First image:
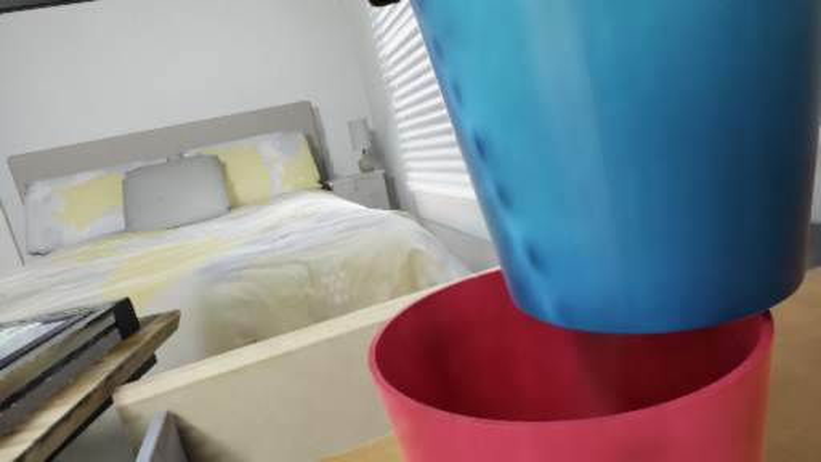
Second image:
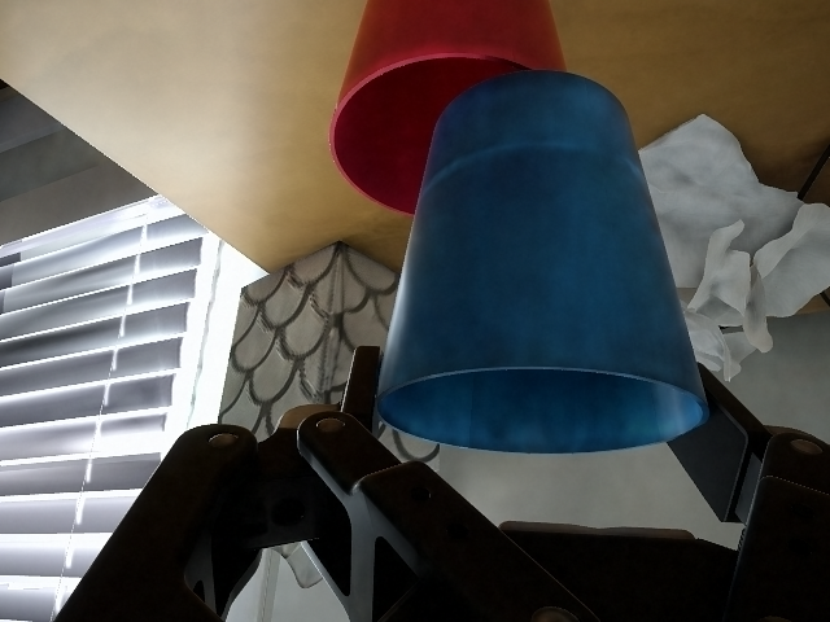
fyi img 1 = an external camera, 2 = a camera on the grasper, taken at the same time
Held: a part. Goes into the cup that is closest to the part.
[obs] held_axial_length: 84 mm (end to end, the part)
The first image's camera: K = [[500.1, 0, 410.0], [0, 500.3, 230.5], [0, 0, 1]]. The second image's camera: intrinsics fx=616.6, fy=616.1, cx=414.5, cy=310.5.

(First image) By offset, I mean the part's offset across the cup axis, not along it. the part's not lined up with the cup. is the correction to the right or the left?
to the left
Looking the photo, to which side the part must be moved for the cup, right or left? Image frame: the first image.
Left
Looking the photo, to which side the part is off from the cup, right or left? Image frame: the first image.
Right
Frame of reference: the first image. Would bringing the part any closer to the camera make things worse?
No
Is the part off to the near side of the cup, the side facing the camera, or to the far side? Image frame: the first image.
far
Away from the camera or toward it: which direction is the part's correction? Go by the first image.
Toward the camera.
